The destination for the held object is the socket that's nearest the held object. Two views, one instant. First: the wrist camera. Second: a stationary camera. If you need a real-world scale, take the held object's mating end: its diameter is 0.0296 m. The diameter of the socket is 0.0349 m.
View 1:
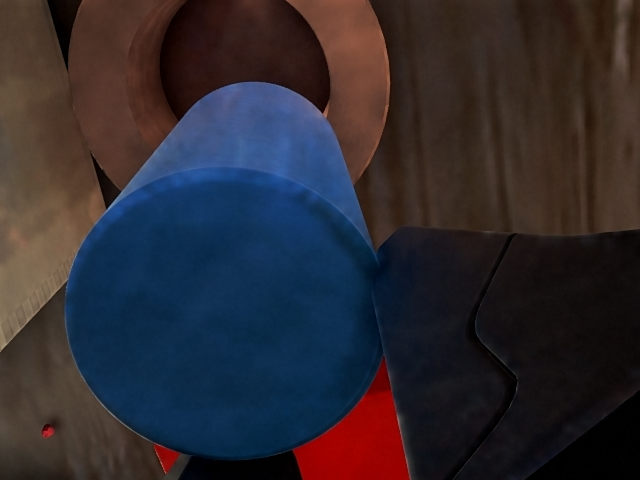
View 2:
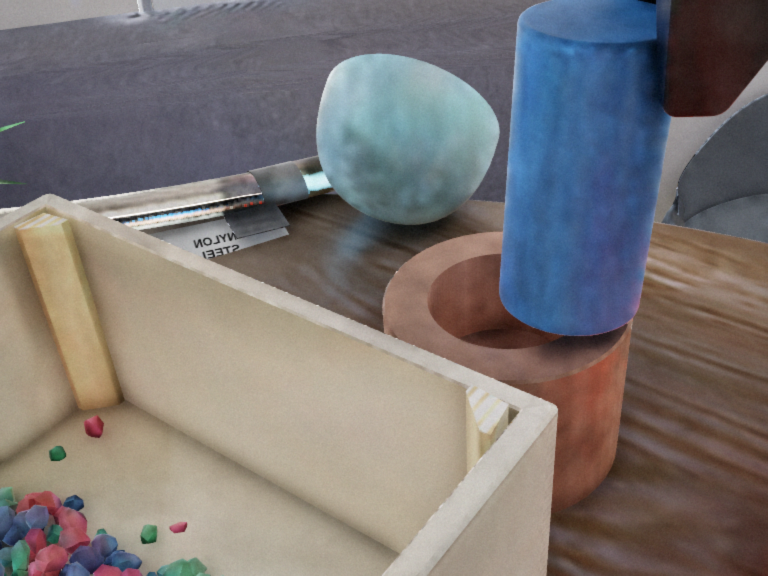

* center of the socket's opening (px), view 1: [227, 88]
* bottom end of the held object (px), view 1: [255, 168]
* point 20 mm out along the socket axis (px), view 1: [205, 108]
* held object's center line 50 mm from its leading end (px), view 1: [234, 282]
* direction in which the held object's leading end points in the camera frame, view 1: [-0.04, -0.33, 0.94]
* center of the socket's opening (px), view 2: [505, 298]
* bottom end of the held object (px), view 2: [568, 297]
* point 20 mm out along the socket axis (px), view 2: [507, 222]
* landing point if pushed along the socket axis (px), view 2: [567, 311]
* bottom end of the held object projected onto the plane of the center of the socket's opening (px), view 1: [258, 163]
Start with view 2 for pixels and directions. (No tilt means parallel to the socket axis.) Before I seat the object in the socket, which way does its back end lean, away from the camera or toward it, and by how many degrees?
Away from the camera, by 4 degrees.
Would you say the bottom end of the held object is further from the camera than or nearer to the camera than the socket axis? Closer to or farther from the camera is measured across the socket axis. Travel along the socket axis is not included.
nearer
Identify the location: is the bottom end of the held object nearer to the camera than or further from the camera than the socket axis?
nearer
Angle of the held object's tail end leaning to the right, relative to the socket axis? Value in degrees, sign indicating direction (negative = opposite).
2
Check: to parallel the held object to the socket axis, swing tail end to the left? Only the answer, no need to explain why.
yes
